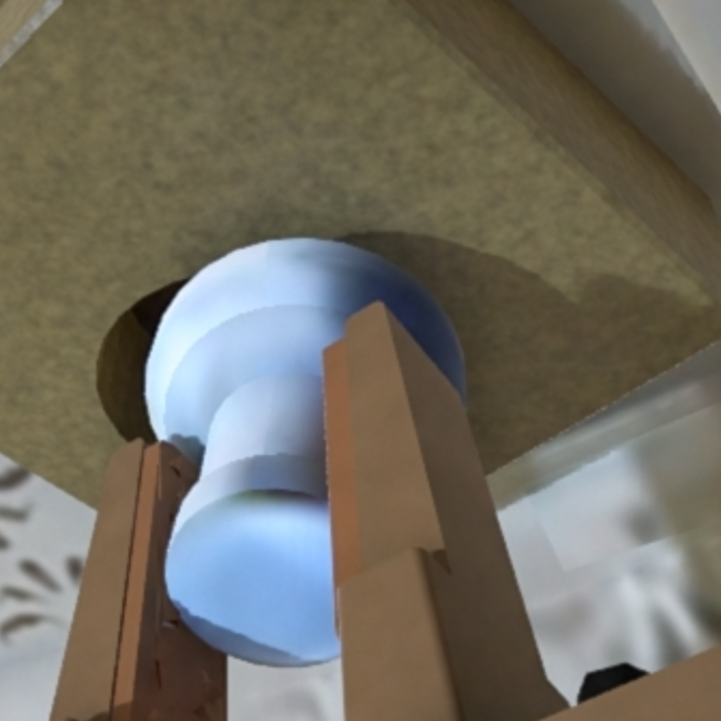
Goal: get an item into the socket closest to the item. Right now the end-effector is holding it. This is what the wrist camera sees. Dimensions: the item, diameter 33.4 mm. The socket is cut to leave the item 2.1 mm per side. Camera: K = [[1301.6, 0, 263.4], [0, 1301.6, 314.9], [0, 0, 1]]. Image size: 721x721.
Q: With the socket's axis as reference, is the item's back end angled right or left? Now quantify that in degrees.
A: 3° left
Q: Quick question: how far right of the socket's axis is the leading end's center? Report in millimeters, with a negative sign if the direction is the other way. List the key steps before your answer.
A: Leading end at (307, 380), socket at (251, 390)
Gap along the axis ≈ 11.6 mm
Pushed straight in, it lands at (310, 308)
Its miss has a component of 53.5 px right
Scale that way ≈ 8.54 px/mm
Offset = 53.5 / 8.54 = 6.3 mm
Answer: 6.3
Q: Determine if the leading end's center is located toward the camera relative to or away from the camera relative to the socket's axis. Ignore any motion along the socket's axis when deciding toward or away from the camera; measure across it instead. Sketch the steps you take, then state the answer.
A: Leading end at (307, 380), socket at (251, 390)
Gap along the axis ≈ 11.6 mm
Pushed straight in, it lands at (310, 308)
Its miss has a component of 85.5 px toward the camera
Scale that way ≈ 6.18 px/mm
Offset = 85.5 / 6.18 = 13.8 mm
Answer: toward
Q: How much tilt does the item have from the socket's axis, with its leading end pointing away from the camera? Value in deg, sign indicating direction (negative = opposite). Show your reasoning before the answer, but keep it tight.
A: If it were straight, the item would be seen about 45° from end-on
It's seen about 31° from end-on
Its back end leans 45 - 31 = 14° toward the camera, so its leading end points away from the camera
Answer: 14
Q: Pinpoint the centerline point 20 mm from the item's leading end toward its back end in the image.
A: (291, 491)
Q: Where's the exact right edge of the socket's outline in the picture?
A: (407, 401)
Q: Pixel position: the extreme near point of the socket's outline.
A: (257, 270)
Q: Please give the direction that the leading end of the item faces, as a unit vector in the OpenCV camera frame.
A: [0.10, -0.47, 0.88]
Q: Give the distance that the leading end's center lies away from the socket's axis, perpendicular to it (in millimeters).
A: 15.2
